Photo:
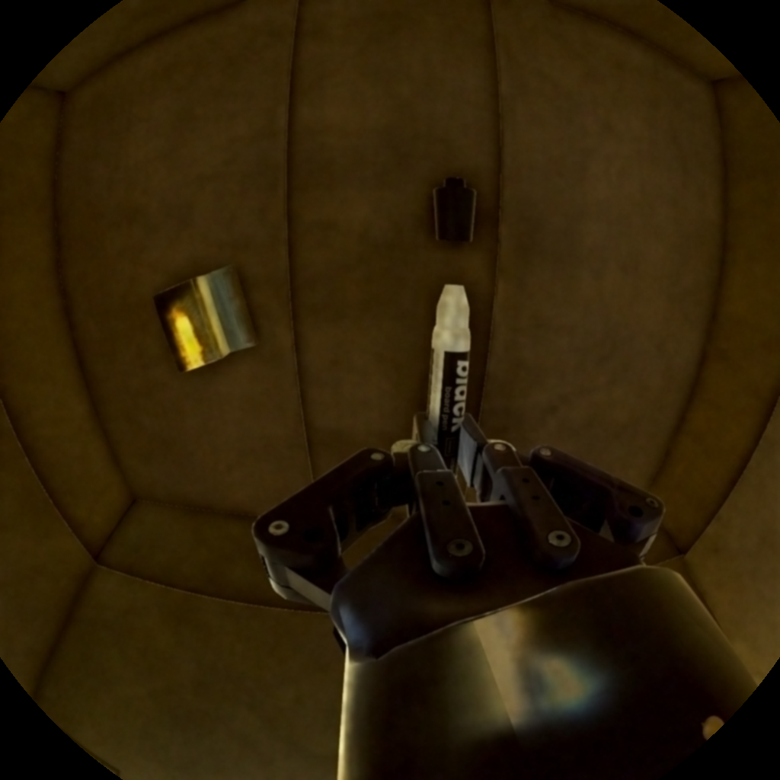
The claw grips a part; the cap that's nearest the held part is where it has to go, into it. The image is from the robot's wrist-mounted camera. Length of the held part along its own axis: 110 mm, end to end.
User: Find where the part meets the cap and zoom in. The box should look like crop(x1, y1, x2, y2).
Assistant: crop(380, 220, 580, 420)
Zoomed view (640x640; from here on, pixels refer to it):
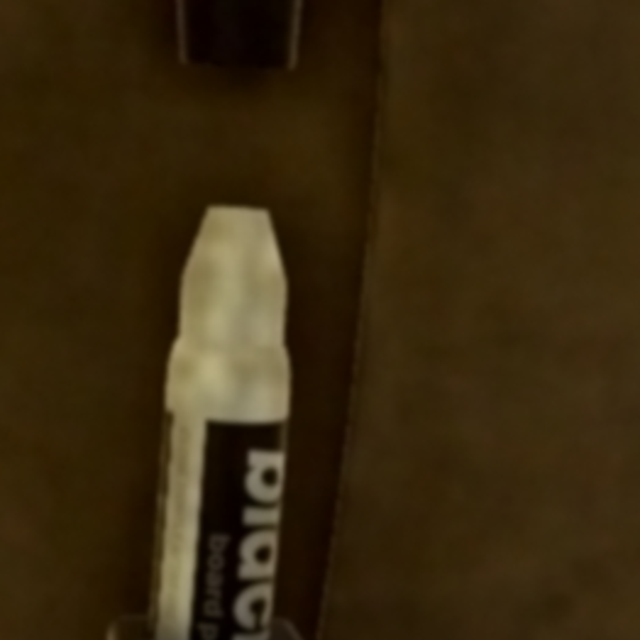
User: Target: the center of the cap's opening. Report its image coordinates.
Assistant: [237, 64]
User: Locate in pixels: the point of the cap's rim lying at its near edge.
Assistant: [237, 63]
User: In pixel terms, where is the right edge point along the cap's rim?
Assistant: [291, 67]
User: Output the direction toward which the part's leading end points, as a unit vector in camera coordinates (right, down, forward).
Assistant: [0.03, -0.96, -0.29]
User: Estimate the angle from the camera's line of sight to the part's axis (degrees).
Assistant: 88°
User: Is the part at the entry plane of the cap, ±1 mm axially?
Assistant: No
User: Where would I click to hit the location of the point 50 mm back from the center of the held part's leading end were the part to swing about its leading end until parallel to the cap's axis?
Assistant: [218, 536]
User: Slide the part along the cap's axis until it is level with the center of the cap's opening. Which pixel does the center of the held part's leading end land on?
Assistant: [242, 64]
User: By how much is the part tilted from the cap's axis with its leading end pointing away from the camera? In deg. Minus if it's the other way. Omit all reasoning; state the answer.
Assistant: 10
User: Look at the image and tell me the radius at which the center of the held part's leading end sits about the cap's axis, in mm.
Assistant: 2 mm
